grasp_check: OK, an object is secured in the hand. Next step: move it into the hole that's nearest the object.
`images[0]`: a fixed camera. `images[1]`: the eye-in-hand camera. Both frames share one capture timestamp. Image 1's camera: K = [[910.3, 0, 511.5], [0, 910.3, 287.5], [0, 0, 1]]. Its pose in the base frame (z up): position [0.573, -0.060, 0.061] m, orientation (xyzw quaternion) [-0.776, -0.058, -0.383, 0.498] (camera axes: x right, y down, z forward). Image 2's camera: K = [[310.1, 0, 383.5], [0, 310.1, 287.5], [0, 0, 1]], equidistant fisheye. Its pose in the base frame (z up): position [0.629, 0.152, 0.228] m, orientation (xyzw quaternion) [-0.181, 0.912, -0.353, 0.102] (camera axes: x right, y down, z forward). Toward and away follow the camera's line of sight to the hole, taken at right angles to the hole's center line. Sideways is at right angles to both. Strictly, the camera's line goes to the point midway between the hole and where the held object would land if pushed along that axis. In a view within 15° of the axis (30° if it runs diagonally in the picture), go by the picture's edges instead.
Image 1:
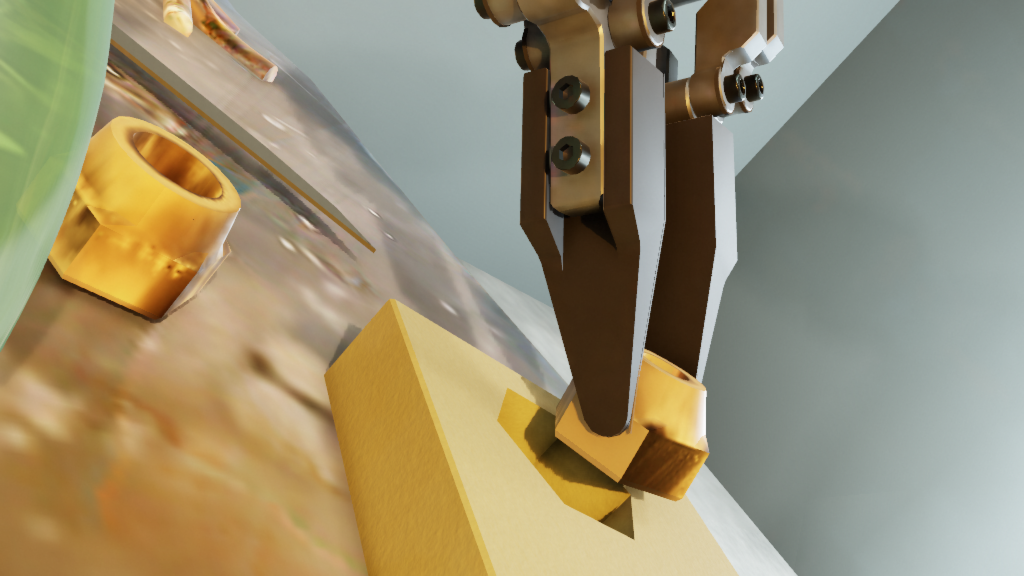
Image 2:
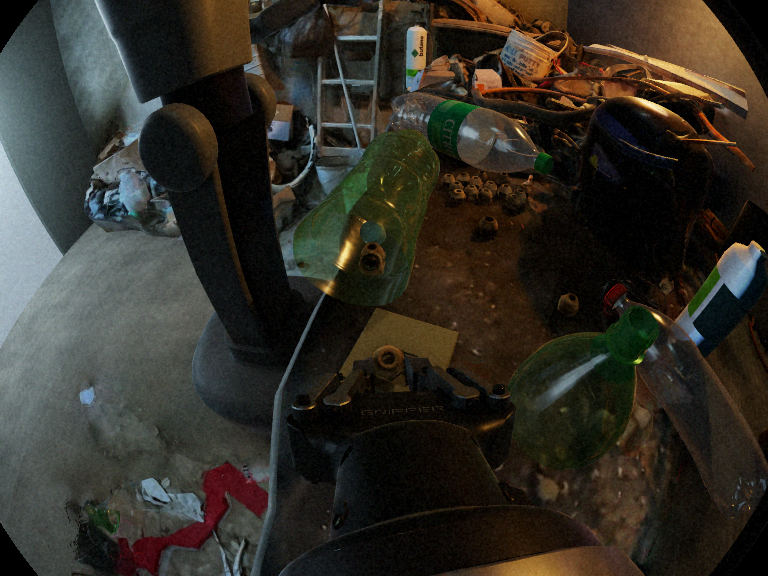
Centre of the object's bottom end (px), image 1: [613, 456]
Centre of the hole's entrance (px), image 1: [567, 459]
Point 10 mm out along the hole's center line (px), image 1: [608, 418]
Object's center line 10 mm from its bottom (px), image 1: [641, 407]
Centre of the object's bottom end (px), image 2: [387, 365]
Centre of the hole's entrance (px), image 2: [401, 368]
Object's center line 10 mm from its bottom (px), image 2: [388, 361]
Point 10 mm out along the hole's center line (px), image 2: [401, 361]
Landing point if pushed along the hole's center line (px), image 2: [388, 367]
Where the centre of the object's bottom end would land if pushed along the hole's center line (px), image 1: [600, 469]
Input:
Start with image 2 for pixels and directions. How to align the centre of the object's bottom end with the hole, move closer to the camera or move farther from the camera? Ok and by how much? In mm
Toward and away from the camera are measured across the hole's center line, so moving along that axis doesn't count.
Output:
1.6 mm closer
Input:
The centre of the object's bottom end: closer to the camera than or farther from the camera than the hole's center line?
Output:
Farther
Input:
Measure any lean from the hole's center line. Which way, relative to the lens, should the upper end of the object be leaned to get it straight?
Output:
Away from the lens
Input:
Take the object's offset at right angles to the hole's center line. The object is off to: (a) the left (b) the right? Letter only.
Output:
a
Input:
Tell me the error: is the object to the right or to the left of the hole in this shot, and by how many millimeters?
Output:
To the left, 10.5 millimeters
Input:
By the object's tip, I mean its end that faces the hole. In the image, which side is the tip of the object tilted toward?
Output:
Left
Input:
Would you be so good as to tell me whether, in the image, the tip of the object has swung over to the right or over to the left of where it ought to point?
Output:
It has swung 4° over to the left.
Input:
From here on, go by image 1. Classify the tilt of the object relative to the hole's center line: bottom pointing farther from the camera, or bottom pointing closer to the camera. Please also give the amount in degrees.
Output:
1° closer
